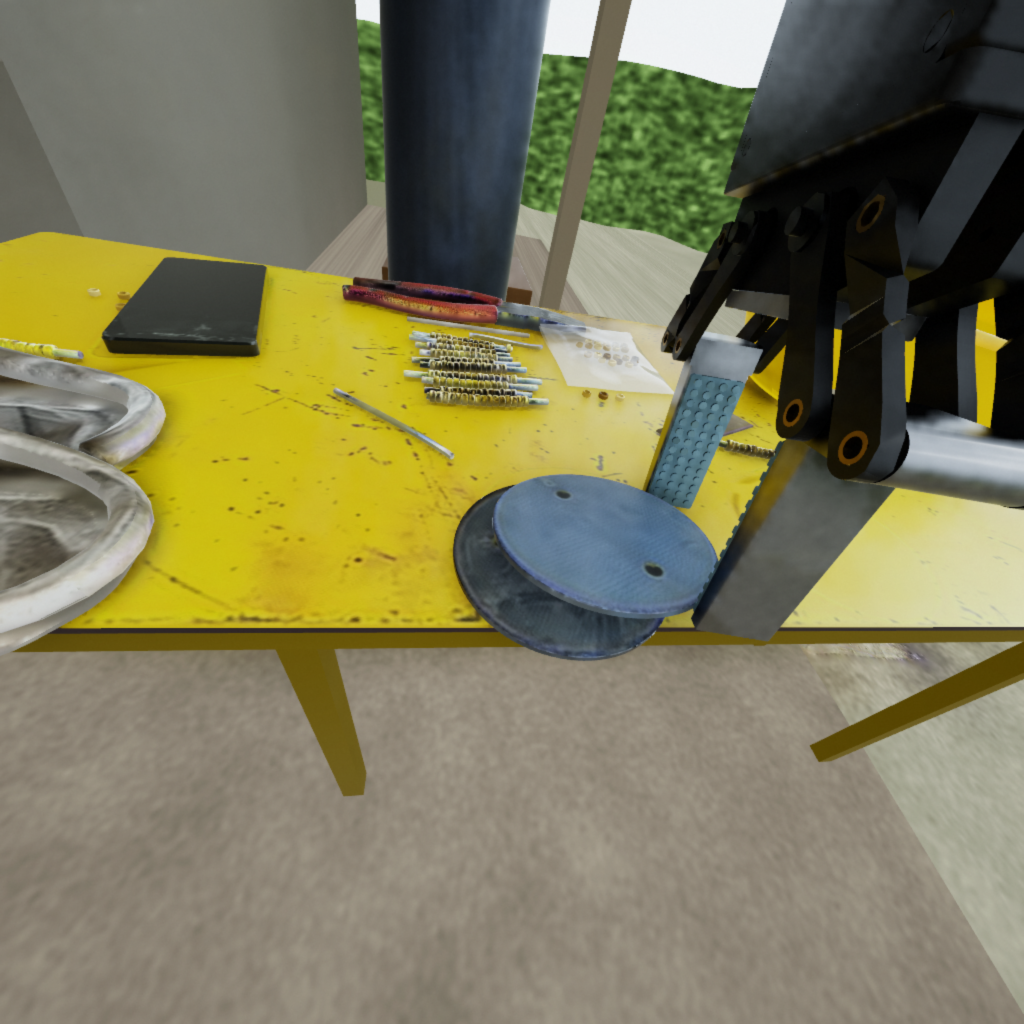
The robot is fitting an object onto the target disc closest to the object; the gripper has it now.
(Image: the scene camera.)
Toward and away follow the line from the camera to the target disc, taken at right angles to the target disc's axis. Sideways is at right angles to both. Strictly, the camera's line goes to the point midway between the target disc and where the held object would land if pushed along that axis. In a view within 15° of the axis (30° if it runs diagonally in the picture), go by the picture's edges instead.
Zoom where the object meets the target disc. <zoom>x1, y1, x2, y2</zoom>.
<zoom>370, 410, 820, 860</zoom>
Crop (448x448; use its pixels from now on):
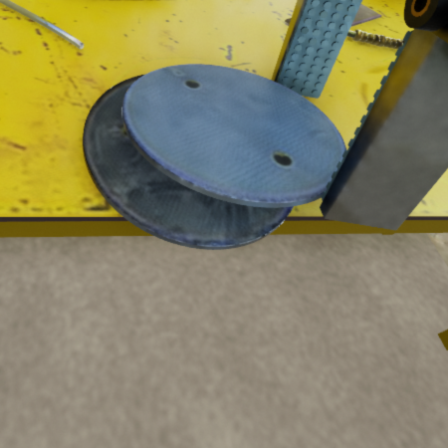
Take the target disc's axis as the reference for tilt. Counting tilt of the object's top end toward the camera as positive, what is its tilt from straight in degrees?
-8.2°
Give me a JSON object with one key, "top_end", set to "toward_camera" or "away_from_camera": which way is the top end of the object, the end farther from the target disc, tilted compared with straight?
{"top_end": "away_from_camera"}
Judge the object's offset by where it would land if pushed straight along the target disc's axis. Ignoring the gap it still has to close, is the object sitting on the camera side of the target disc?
No
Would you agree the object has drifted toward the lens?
No
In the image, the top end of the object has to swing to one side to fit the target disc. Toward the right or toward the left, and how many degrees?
Toward the right, 5.8°
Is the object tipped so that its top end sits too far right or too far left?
left
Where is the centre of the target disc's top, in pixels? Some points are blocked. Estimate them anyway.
(192, 142)
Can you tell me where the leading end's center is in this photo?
(230, 122)
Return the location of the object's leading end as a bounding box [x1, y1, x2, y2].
[121, 67, 345, 207]
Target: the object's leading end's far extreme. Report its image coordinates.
(249, 76)
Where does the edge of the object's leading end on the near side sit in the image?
(201, 193)
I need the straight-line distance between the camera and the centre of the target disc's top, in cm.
16.5 cm
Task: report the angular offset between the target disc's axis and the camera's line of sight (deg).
44.0
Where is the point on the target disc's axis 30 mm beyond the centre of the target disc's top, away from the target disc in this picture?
(214, 87)
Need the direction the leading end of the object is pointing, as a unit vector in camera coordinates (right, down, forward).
[-0.13, 0.83, 0.55]
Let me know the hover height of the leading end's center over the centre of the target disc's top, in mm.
9.5
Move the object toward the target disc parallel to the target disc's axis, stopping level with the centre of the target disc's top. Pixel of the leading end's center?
(223, 137)
